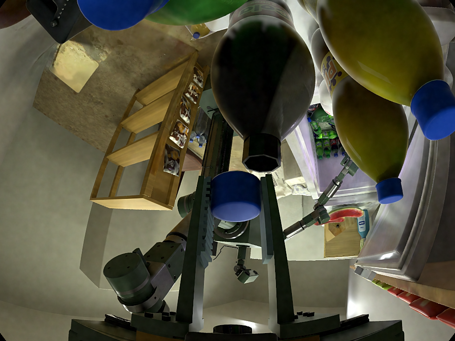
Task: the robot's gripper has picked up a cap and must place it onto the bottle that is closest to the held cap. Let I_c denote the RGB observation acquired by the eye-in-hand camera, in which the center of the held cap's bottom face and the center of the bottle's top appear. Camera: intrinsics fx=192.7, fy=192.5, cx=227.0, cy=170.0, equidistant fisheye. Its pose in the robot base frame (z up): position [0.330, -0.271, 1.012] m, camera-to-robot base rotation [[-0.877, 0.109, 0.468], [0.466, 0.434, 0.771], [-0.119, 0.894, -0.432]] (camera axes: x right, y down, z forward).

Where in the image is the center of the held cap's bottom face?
x=235, y=186
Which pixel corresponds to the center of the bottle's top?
x=261, y=164
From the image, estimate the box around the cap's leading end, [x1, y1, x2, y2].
[210, 170, 260, 198]
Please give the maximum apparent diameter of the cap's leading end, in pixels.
51 px
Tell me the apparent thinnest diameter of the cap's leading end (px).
28 px
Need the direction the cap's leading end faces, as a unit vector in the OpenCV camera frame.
[0.01, -0.79, 0.62]
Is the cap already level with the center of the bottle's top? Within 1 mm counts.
No
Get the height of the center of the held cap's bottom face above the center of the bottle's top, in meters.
0.0155 m
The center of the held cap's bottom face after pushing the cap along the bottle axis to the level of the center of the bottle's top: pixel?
x=237, y=164
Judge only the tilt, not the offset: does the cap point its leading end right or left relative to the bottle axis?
Left
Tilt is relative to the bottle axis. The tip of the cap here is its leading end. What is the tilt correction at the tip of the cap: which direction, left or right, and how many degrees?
Right, 6.6°
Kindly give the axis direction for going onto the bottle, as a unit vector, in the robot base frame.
[0.00, 0.00, -1.00]
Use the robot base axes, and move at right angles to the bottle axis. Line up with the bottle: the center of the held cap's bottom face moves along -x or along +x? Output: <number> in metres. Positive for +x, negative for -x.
-0.0149
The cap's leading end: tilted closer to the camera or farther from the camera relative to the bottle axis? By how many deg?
Farther, 12.0°
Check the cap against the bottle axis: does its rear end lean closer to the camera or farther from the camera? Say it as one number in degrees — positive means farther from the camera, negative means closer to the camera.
-12.0
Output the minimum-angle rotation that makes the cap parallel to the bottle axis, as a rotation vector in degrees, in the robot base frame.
[-8, 11, 0]
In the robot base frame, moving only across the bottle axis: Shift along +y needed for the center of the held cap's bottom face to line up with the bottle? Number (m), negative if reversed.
0.0041
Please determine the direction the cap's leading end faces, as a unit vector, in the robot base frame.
[0.19, 0.14, -0.97]
